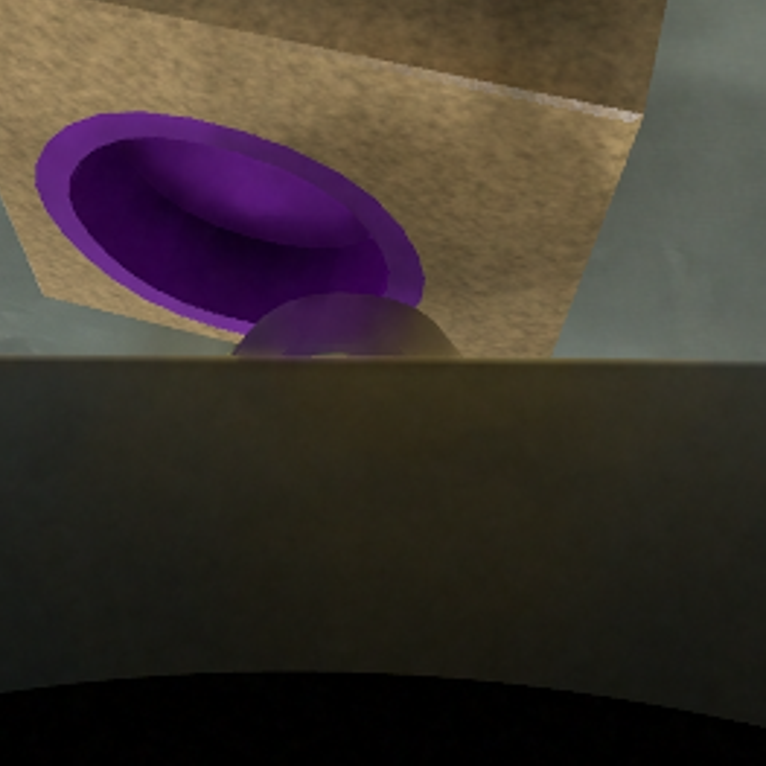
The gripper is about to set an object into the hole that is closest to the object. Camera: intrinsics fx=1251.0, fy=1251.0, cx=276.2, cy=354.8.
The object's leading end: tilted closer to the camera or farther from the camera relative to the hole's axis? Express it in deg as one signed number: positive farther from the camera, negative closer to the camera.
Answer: +22
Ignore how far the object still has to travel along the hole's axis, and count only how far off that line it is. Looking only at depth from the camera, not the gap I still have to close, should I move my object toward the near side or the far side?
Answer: Toward the far side.
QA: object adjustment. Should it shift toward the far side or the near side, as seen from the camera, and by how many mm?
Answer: Far side, 3.1 mm
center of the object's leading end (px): (343, 370)
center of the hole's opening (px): (225, 242)
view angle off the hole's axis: 62 deg
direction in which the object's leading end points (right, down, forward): [0.03, -0.71, 0.70]
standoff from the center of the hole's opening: 15.0 mm
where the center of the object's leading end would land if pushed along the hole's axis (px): (370, 279)
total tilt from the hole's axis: 24 deg
